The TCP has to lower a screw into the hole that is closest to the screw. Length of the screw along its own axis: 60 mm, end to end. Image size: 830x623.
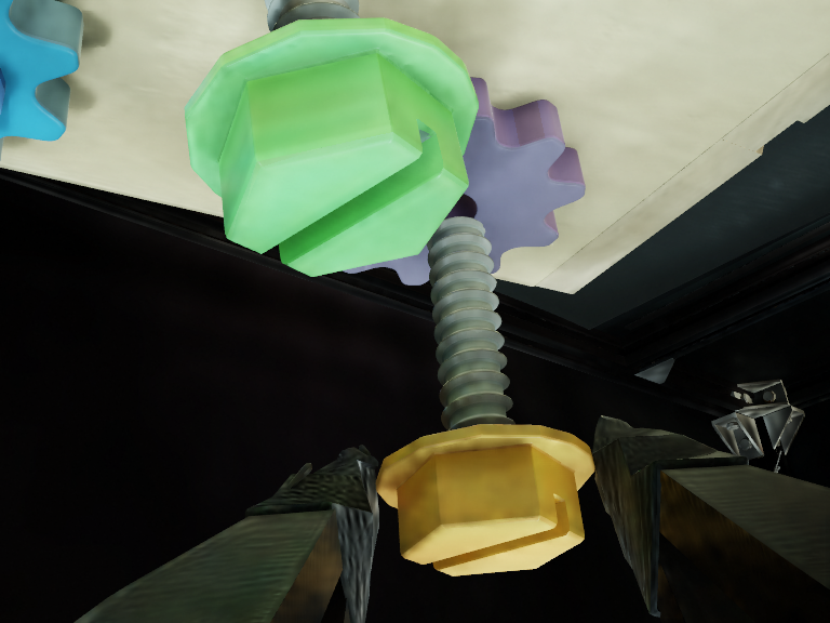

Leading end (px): (455, 232)
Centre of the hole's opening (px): (441, 213)
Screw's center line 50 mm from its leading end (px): (483, 488)
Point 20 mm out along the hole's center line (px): (454, 306)
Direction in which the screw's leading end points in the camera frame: [-0.06, -0.84, 0.54]
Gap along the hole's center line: 4.9 mm
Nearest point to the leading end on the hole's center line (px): (444, 235)
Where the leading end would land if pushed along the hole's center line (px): (452, 211)
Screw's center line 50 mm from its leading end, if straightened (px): (494, 496)
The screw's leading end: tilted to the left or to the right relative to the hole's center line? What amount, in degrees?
Right, 2°
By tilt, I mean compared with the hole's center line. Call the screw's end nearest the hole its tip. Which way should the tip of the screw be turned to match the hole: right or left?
Left
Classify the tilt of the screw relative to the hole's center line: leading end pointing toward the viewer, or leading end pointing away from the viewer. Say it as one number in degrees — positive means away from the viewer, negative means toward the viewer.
5
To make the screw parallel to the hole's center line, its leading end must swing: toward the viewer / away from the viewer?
Toward
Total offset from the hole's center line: 2.0 mm
